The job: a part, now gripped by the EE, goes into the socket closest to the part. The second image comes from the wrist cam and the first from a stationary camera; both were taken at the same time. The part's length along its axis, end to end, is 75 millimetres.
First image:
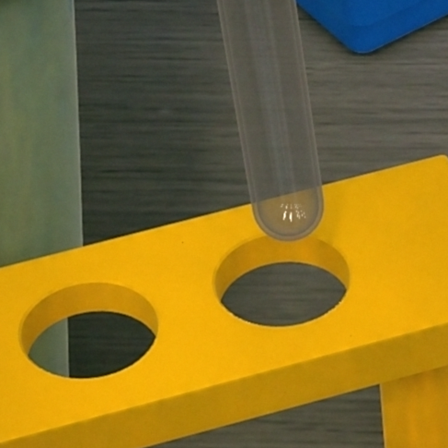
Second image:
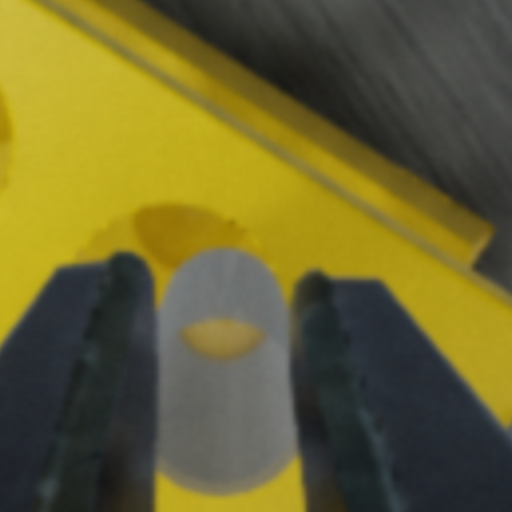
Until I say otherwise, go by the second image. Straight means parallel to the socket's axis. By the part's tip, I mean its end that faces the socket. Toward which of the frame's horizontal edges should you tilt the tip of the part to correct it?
Toward the top edge

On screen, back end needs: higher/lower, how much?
Lower, 5°

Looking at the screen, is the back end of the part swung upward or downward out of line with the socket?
upward

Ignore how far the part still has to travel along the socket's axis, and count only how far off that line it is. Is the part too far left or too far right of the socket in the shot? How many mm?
Right, 5.3 mm

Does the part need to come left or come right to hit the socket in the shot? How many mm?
Left, 5.3 mm

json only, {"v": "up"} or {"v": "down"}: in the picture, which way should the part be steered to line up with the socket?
{"v": "down"}

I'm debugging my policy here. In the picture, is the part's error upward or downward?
Upward
